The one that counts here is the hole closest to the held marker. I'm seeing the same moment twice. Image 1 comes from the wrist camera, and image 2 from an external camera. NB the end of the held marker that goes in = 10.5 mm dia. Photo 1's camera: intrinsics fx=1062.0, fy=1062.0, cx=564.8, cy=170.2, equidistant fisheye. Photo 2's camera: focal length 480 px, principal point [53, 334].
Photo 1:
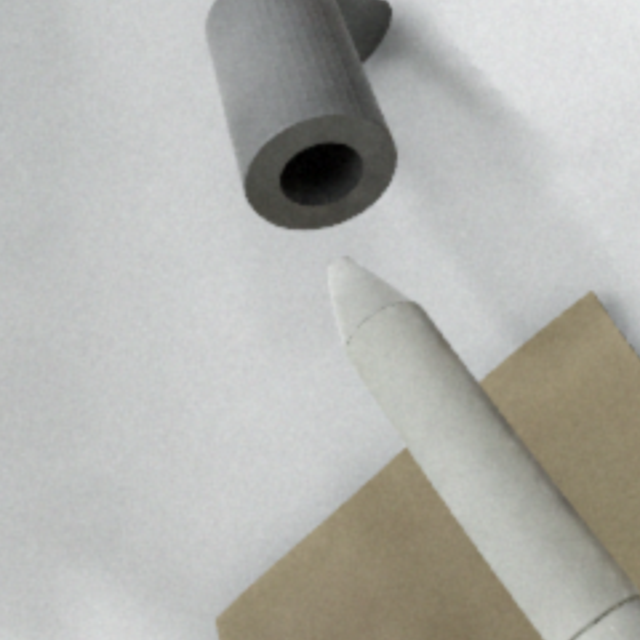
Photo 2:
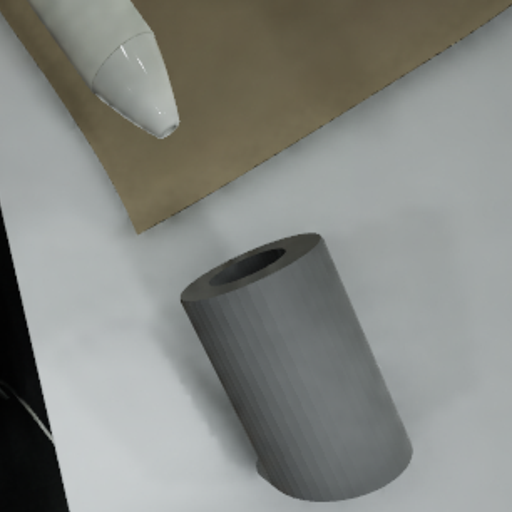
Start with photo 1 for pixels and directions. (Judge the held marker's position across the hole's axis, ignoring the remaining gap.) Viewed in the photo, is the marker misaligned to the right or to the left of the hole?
Left
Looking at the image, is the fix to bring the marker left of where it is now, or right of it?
The fix is to bring it right.
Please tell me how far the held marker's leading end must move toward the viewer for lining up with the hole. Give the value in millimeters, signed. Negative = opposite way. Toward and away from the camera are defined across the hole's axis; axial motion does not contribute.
-8.5
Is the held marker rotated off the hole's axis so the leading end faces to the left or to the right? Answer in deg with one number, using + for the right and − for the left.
-13
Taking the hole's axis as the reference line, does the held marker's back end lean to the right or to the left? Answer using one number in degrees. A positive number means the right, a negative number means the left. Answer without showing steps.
13
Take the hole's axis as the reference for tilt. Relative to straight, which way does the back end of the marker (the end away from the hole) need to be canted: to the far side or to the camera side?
Camera side
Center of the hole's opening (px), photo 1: [321, 175]
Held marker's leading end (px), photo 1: [338, 265]
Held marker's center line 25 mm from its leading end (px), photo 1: [451, 426]
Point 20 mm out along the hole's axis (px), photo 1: [359, 282]
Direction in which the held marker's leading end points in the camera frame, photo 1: [-0.58, -0.65, 0.48]
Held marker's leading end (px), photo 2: [169, 130]
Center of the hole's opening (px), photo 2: [245, 267]
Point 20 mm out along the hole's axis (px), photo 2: [190, 148]
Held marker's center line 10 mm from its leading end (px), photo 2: [127, 71]
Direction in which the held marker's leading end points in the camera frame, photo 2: [0.56, 0.83, -0.07]
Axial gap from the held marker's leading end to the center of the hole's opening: 23.1 mm
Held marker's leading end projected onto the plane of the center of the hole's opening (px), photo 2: [241, 283]
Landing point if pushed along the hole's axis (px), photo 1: [295, 137]
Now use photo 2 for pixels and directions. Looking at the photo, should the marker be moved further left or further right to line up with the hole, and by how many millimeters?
Further right, 1.5 mm
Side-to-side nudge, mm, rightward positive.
1.5 mm
